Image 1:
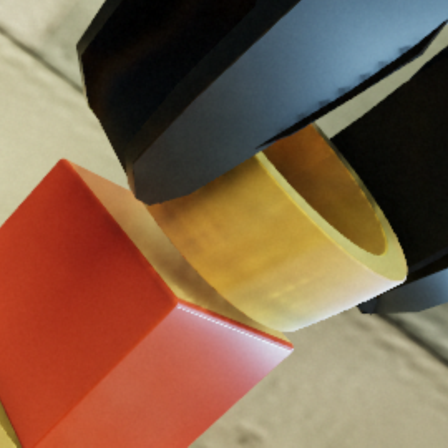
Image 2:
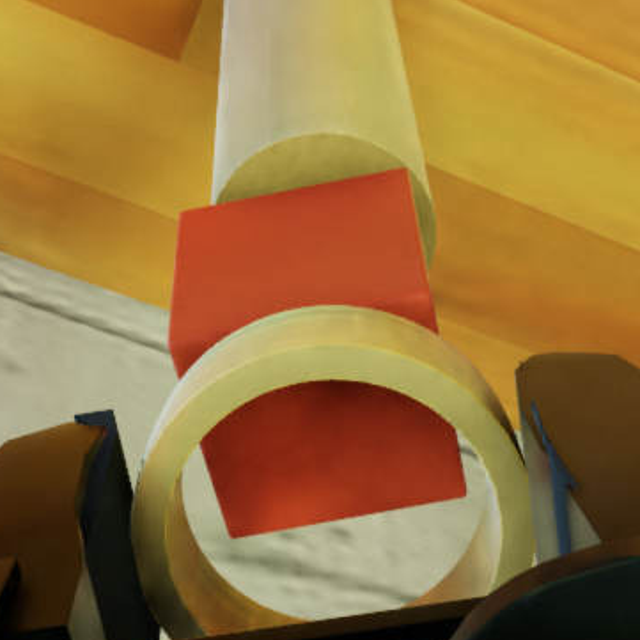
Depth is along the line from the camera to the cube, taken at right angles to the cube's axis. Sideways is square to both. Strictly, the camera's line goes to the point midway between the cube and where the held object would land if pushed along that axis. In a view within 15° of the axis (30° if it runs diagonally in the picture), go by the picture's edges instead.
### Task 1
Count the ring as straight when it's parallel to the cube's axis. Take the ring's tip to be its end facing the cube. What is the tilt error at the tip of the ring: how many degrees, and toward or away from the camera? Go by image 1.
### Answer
10° away from the camera
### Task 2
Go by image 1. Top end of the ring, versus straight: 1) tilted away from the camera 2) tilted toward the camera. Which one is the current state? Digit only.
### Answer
2
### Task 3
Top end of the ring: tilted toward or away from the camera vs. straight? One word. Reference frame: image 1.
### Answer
toward
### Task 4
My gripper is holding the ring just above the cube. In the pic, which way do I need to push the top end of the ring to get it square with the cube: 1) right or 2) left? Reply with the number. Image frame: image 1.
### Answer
2
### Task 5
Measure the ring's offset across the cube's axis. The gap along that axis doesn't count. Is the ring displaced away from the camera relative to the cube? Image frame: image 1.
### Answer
Yes
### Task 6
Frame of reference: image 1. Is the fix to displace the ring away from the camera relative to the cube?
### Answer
No
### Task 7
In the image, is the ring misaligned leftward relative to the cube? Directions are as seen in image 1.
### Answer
Yes
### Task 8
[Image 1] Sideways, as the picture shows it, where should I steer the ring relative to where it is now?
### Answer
Further right
